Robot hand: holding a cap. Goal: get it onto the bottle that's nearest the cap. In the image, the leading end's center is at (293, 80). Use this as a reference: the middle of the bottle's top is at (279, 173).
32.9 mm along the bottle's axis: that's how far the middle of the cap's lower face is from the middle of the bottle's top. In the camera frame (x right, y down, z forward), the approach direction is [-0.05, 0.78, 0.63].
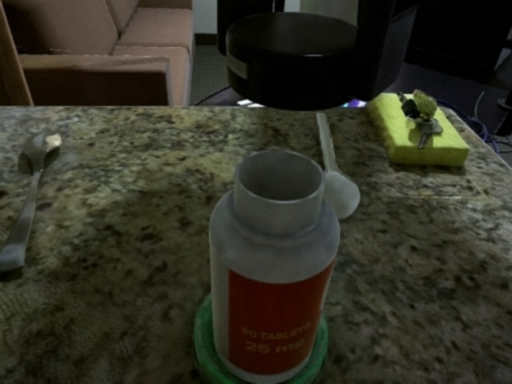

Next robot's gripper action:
Shift the cap 2.9 mm closer to the camera. Then slide it straight on.
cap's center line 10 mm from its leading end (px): (297, 46)
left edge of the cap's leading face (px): (228, 75)
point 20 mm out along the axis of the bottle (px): (285, 122)
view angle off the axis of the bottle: 54.2 degrees
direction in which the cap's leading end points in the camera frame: [-0.03, 0.77, 0.64]
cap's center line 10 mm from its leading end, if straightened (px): (297, 46)
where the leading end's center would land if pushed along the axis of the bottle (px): (283, 169)
